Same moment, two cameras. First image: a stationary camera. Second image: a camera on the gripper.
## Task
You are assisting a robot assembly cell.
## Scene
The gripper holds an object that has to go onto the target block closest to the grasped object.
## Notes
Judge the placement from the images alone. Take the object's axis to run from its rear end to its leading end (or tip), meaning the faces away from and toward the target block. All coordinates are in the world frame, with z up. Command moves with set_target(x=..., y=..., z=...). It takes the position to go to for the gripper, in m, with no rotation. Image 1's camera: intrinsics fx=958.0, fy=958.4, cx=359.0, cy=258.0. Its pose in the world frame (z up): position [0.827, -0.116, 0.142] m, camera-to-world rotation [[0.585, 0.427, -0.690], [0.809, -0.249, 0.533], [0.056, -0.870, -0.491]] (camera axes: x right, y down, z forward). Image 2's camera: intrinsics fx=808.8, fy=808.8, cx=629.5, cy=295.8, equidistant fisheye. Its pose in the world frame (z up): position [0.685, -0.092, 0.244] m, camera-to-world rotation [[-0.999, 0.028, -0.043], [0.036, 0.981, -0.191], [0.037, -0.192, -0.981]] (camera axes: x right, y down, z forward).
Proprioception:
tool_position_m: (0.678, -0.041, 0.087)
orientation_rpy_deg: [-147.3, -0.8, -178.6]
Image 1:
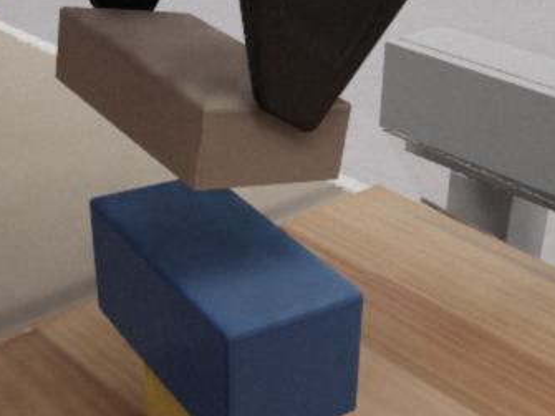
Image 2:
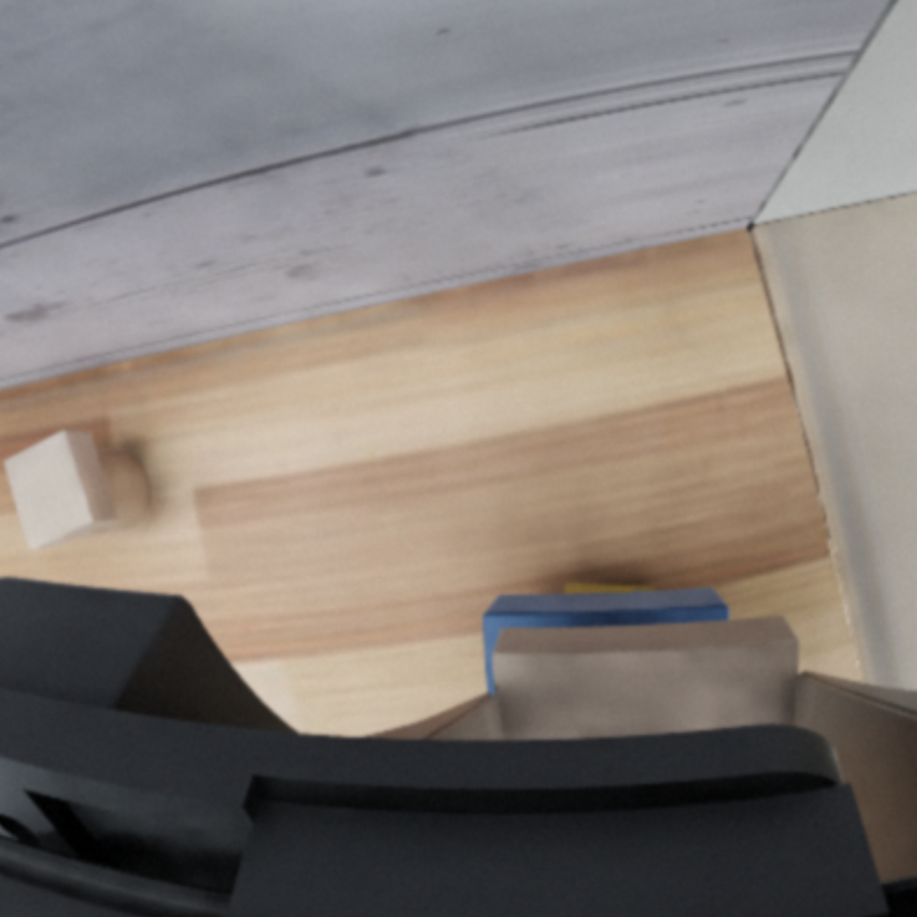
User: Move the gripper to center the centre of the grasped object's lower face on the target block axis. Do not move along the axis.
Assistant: set_target(x=0.686, y=-0.039, z=0.087)

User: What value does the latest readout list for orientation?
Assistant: [-147.3, -0.8, -178.6]
